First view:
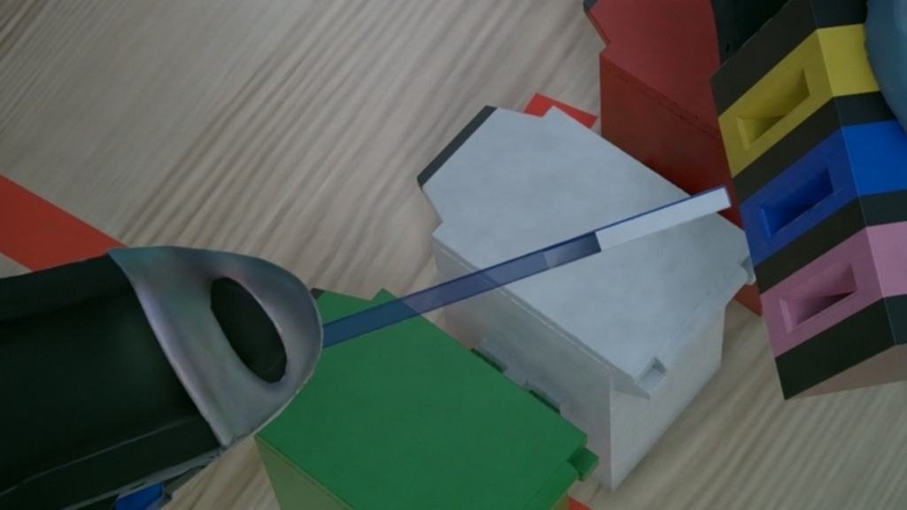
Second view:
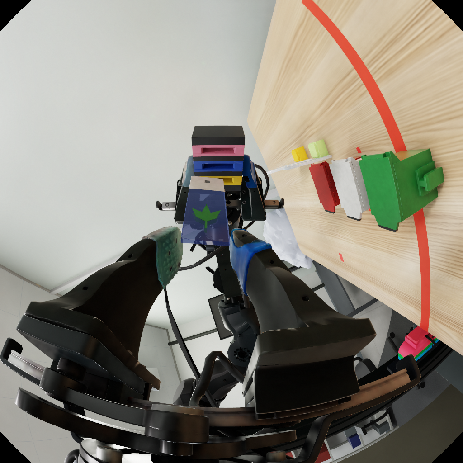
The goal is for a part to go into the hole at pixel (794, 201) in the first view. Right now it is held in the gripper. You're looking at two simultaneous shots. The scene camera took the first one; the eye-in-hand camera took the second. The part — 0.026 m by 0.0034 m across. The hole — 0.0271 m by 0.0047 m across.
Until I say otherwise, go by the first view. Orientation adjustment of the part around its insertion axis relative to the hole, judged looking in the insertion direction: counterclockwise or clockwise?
counterclockwise
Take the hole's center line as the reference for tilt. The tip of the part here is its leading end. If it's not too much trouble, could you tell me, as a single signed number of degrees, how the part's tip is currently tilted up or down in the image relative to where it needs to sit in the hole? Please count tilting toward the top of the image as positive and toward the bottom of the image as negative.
+10°
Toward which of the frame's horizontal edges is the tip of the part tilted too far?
Toward the top edge
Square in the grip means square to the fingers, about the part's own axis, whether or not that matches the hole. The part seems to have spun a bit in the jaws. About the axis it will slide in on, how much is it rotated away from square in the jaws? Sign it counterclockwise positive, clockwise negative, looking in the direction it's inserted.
-8°
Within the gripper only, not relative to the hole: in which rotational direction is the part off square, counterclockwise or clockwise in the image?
Clockwise
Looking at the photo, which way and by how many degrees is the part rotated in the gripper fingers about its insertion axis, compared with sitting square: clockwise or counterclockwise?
clockwise, 8°
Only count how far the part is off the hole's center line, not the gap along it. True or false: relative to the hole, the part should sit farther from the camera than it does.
True
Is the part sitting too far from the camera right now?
No
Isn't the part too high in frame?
Yes
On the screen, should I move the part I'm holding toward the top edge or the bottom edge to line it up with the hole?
bottom
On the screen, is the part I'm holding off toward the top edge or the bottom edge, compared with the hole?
top
